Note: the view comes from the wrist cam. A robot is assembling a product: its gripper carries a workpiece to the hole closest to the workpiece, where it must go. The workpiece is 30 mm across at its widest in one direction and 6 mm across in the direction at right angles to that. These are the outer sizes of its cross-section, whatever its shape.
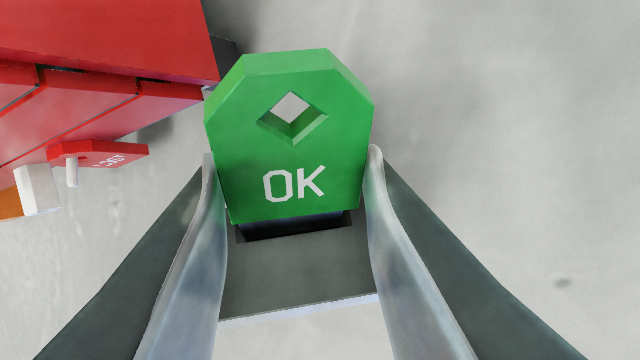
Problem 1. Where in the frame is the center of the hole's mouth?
(293, 222)
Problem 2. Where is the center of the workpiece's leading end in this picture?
(294, 206)
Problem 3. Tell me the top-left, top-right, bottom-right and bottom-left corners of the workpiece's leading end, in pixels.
(230, 204), (353, 189), (358, 209), (231, 225)
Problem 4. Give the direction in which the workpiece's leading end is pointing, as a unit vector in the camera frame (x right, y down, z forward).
[-0.02, 0.64, 0.77]
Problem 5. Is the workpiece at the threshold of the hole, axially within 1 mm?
no
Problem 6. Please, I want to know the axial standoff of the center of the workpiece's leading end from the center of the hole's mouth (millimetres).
12 mm
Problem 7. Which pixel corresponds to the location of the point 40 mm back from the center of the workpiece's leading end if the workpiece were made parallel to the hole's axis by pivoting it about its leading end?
(293, 118)
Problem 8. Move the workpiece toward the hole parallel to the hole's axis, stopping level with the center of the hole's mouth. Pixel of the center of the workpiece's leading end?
(294, 221)
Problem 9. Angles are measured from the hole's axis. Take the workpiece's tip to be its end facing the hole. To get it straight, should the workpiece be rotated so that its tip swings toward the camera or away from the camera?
Away from the camera
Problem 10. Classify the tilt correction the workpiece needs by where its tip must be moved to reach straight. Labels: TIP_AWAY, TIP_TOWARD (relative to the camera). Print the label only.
TIP_AWAY
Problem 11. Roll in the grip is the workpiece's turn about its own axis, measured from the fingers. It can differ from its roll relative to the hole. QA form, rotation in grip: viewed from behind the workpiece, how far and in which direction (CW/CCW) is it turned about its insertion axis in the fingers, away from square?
5.5° CCW
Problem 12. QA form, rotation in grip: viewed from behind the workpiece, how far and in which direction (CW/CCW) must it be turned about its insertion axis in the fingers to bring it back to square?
5.5° CW
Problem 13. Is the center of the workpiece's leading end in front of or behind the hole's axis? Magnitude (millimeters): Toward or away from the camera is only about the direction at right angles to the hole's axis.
0 mm
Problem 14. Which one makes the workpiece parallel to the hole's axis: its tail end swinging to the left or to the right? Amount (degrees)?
right, 1.2 degrees
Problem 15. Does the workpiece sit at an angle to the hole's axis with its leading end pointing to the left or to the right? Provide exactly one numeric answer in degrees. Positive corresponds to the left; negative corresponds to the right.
-1.2
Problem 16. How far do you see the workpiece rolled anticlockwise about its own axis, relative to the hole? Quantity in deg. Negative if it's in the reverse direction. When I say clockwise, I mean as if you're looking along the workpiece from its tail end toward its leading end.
-0.9
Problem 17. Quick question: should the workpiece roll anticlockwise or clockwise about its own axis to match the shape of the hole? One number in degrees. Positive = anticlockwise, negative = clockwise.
+0.9
